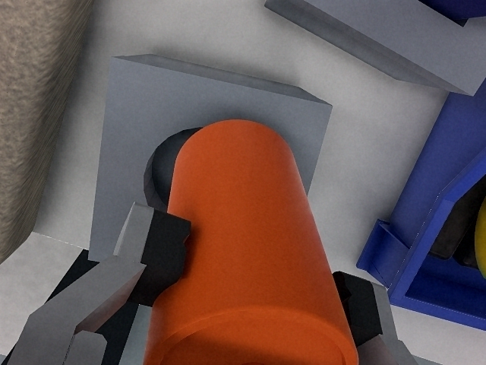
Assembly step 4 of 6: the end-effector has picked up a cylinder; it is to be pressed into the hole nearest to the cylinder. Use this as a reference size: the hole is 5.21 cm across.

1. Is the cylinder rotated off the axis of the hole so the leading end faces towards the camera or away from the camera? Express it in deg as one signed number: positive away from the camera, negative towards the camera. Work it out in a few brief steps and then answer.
Leading end at [235, 174]
50 mm back along its center line: [242, 263]
If it were straight, that would be at [238, 226]
The difference has a component of 38.8 px away from the camera
At about 3.1 px/mm, that's 38.8 / 3.1 = 12.5 mm
Its rear end leans asin(12.5 / 50) = 14° that way, so its leading end points towards the camera
So: -14
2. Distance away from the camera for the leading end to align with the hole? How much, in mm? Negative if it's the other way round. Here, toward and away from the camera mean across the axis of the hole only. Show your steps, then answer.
Leading end at [235, 174], hole at [204, 186]
Gap along the axis ≈ 13.6 mm
Pushed straight in, it lands at [234, 165]
Its miss has a component of 23.9 px towards the camera
Scale that way ≈ 2.2 px/mm
Offset = 23.9 / 2.2 = 10.9 mm
So: 10.9
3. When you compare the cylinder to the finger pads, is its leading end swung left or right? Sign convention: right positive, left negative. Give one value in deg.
0
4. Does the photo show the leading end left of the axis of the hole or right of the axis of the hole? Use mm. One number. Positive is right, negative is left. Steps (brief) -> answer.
Leading end at [235, 174], hole at [204, 186]
Gap along the axis ≈ 13.6 mm
Pushed straight in, it lands at [234, 165]
Its miss has a component of 29.2 px right
Scale that way ≈ 2.3 px/mm
Offset = 29.2 / 2.3 = 12.7 mm
So: 12.7
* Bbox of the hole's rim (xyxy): [143, 127, 263, 240]
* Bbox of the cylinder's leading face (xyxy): [174, 118, 295, 222]
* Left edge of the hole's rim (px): [143, 182]
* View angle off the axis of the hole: 19°
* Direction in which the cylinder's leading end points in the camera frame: [-0.06, -0.55, 0.84]
